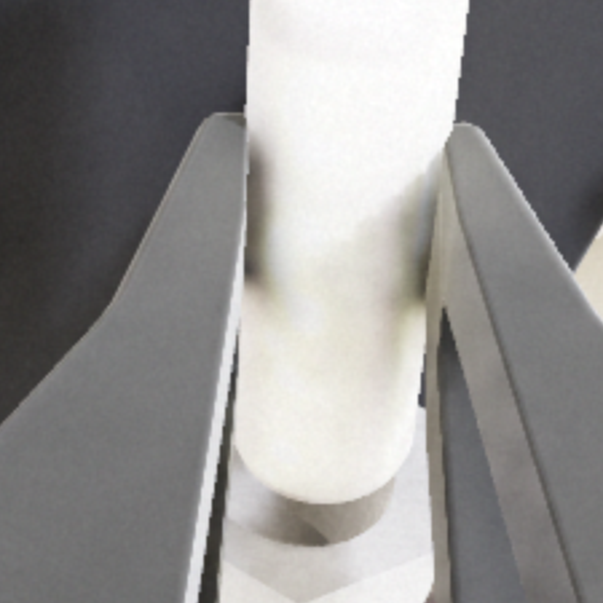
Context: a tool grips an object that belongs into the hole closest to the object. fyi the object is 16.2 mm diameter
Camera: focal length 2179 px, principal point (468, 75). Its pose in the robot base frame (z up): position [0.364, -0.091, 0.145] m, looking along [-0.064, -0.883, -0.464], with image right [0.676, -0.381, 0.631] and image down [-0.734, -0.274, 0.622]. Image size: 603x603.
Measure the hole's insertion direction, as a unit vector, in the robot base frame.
[-0.77, -0.64, 0.00]

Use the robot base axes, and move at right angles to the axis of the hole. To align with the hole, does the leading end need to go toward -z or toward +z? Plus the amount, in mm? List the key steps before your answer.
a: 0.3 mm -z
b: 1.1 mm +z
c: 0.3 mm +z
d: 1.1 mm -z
Move to the right ≈ -1.7 mm, along [0.38, -0.46, 0.80]
Move further from the camera ≈ -0.4 mm, along [0.51, -0.61, -0.60]
z: -1.7 × 0.8 + -0.4 × -0.6 = -1.1 mm
Answer: d

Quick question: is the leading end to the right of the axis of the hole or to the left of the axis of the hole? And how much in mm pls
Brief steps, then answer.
Leading end at (321, 448), hole at (296, 462)
Gap along the axis ≈ 2.5 mm
Pushed straight in, it lands at (314, 465)
Its miss has a component of 18.4 px to the right
Scale that way ≈ 10.98 px/mm
Offset = 18.4 / 10.98 = 1.7 mm
Answer: 1.7 mm right

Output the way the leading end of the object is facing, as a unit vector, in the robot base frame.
[-0.67, -0.74, 0.11]

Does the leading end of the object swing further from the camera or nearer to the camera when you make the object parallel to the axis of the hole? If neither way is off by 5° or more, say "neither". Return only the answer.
neither

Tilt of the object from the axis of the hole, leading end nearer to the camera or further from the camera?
Further

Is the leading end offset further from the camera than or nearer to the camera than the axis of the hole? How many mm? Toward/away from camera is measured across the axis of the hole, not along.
0.4 mm further
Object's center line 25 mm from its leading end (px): (338, 251)
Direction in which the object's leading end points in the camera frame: [-0.10, 0.76, 0.64]
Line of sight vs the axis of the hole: 41°
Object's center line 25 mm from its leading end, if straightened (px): (390, 258)
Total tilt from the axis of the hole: 10°
